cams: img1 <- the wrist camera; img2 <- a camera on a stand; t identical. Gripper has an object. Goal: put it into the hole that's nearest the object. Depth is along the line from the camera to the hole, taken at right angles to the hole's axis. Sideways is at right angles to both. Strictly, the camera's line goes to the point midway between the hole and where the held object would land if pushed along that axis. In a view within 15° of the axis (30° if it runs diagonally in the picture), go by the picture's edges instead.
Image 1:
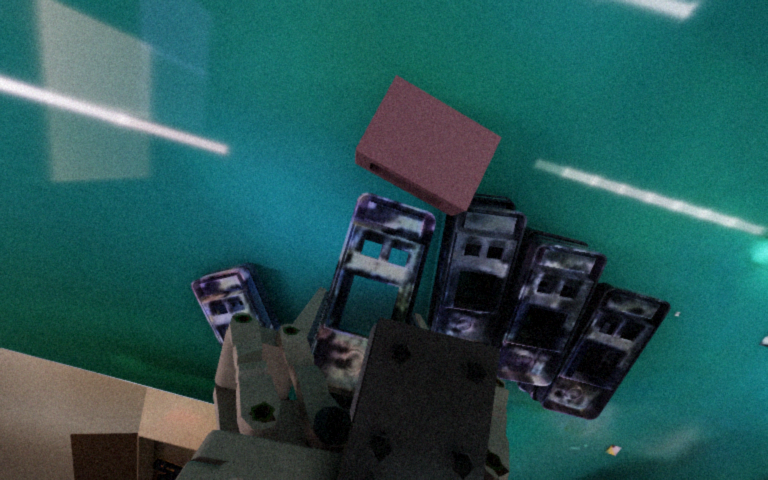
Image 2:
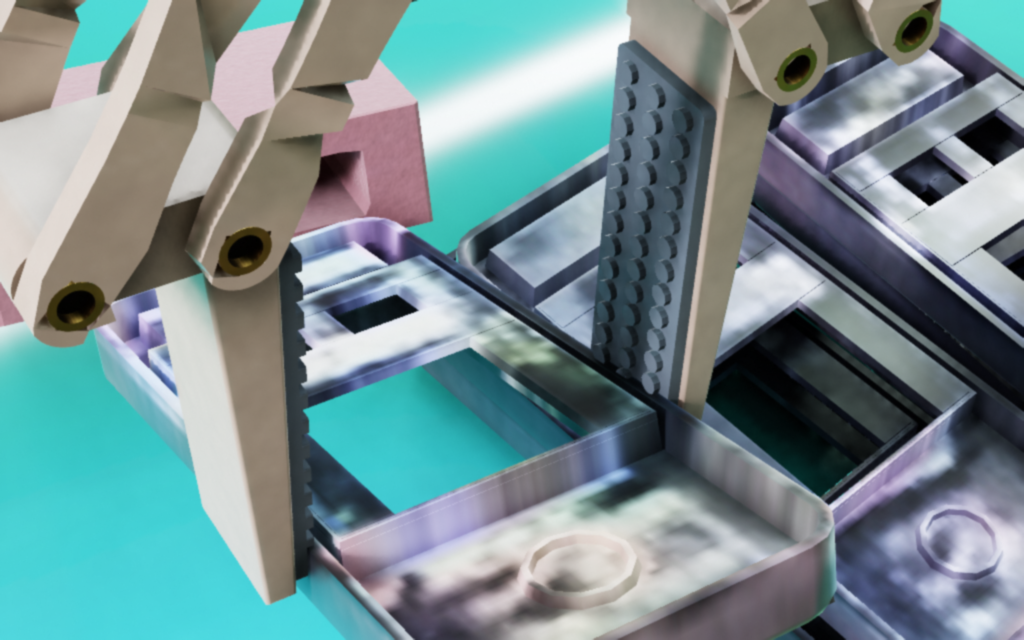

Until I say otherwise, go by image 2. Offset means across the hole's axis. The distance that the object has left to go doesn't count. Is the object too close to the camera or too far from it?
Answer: Too far
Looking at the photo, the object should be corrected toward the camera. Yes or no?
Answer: Yes
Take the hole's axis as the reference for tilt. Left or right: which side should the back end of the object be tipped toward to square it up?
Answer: Left
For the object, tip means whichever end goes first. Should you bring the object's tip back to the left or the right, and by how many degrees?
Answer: The right, 11°
